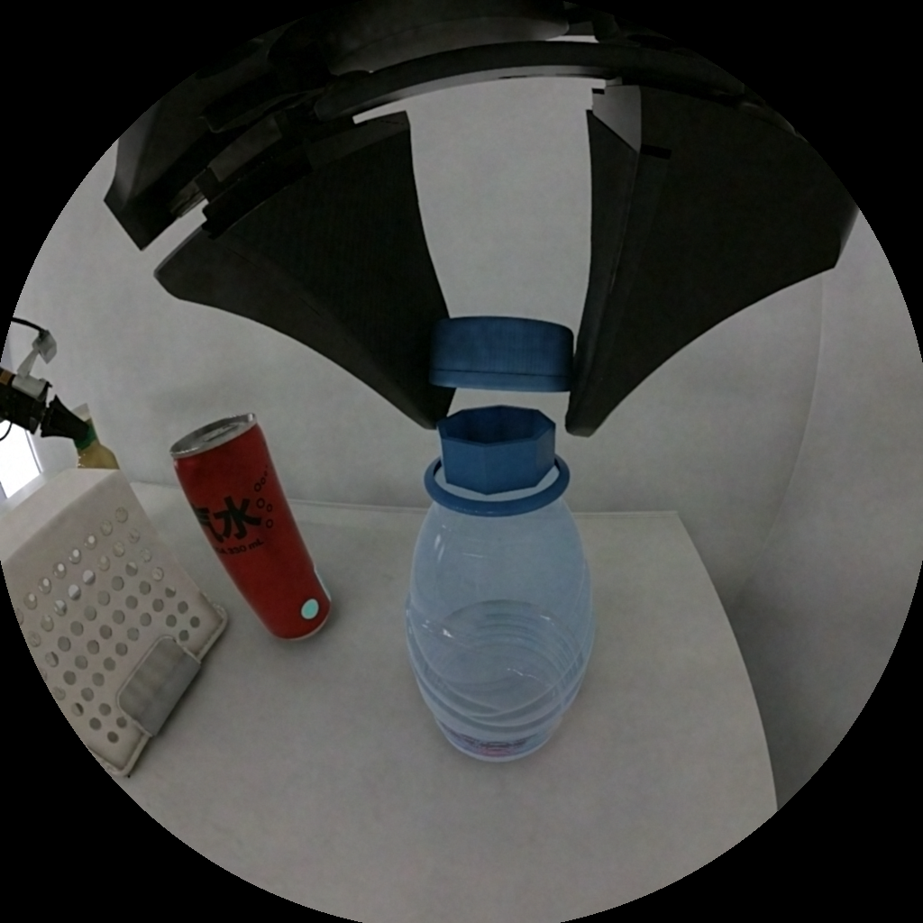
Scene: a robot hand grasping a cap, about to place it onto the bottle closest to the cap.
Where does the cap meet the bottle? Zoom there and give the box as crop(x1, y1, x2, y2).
crop(410, 260, 640, 490)
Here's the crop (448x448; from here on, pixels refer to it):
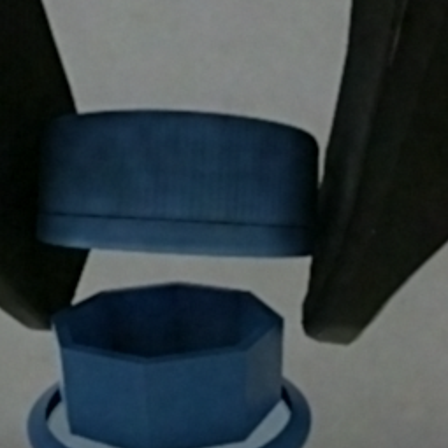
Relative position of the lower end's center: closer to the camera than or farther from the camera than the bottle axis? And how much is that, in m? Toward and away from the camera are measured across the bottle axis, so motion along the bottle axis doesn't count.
0.0059 m farther
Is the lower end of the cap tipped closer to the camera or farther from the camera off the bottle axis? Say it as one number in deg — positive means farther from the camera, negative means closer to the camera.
-9.2
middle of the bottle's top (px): (163, 314)
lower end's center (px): (176, 242)
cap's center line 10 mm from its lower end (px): (180, 155)
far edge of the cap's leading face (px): (172, 234)
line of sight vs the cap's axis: 86.0°
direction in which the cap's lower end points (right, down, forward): [-0.03, 0.95, 0.31]
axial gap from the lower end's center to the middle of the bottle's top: 0.0065 m
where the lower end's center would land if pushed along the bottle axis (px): (179, 297)
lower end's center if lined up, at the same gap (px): (159, 256)
